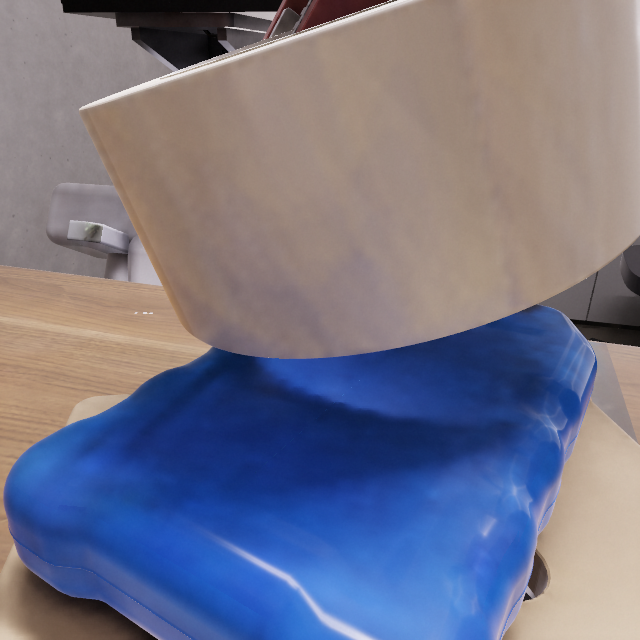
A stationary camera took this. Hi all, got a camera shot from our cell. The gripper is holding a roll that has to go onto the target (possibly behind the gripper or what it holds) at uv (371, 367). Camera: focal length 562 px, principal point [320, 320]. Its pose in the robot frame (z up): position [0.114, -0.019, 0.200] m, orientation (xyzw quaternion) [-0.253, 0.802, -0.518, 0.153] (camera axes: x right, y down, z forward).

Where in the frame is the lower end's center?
[396, 222]
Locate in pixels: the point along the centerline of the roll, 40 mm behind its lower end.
[355, 57]
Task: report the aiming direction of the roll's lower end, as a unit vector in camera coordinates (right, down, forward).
[0.29, 0.84, 0.46]
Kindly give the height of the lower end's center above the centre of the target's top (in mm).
26.6 mm
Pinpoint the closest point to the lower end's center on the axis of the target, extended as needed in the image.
[378, 256]
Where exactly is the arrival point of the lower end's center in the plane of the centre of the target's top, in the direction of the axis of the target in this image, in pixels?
[389, 317]
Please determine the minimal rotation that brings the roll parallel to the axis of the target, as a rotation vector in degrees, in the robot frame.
[13, -13, 0]
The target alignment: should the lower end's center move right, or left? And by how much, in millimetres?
left, 3.7 mm
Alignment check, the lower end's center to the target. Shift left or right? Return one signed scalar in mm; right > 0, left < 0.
-3.7
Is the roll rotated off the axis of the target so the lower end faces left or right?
right
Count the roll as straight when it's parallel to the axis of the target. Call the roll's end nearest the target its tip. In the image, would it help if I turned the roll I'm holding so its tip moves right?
No
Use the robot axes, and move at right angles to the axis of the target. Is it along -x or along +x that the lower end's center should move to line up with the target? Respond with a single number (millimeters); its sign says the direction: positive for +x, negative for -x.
-10.0
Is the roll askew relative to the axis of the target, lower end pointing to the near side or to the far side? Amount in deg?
far side, 6 degrees
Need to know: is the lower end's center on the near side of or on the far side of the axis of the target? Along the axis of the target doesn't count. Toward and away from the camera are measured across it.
far side
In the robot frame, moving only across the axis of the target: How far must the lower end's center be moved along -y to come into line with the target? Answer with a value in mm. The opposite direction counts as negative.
-27.6
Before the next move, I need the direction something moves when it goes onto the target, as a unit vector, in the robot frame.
[0.00, 0.00, -1.00]
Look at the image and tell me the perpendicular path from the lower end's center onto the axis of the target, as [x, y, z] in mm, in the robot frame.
[-10.0, 27.6, 0.0]
